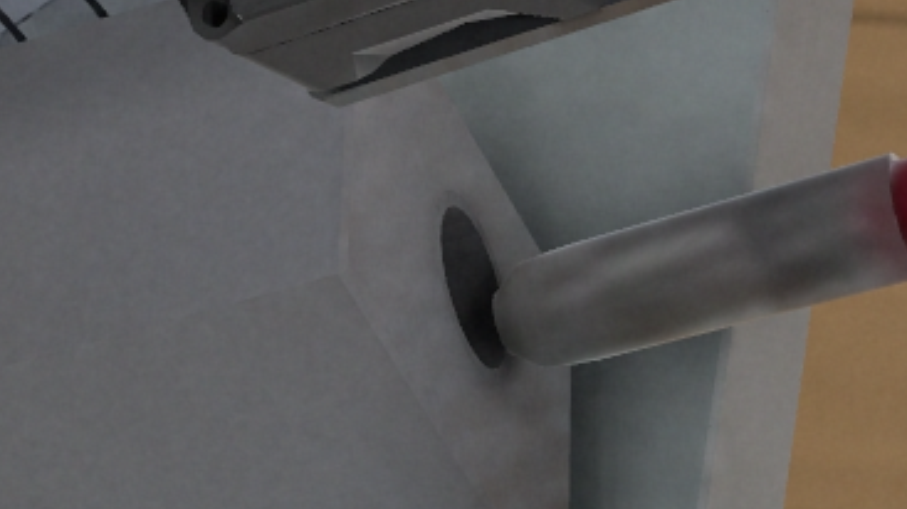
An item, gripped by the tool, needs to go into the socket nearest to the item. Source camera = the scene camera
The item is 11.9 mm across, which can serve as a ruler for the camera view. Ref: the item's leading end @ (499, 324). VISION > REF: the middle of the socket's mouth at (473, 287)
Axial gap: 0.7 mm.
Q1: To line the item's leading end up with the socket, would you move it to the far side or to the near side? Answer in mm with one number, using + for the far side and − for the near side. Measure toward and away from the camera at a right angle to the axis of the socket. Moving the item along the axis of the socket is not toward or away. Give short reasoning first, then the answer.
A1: Leading end at (499, 324), socket at (473, 287)
Gap along the axis ≈ 0.7 mm
Pushed straight in, it lands at (492, 326)
Its miss has a component of 7.5 px to the far side
Scale that way ≈ 3.12 px/mm
Offset = 7.5 / 3.12 = 2.4 mm
Answer: -2.4
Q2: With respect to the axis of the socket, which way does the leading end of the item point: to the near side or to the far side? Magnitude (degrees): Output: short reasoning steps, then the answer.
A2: Leading end at (499, 324)
30 mm back along its center line: (799, 244)
If it were straight, that would be at (798, 243)
The difference has a component of 0.4 px to the far side
At about 2.55 px/mm, that's 0.4 / 2.55 = 0.2 mm
Its rear end leans asin(0.2 / 30) = 0° that way
Answer: 0 deg
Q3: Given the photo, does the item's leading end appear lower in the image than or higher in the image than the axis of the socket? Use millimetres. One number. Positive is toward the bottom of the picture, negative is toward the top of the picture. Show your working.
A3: Leading end at (499, 324), socket at (473, 287)
Gap along the axis ≈ 0.7 mm
Pushed straight in, it lands at (492, 326)
Its miss has a component of 42.9 px toward the bottom of the picture
Scale that way ≈ 10.67 px/mm
Offset = 42.9 / 10.67 = 4.0 mm
Answer: 4.0
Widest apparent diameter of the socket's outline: 168 px
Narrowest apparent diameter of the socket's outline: 50 px
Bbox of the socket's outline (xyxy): [440, 205, 506, 369]
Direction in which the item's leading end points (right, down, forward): [-0.94, 0.26, 0.23]
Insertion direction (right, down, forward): [-0.94, 0.26, 0.23]
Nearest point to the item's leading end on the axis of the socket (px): (480, 285)
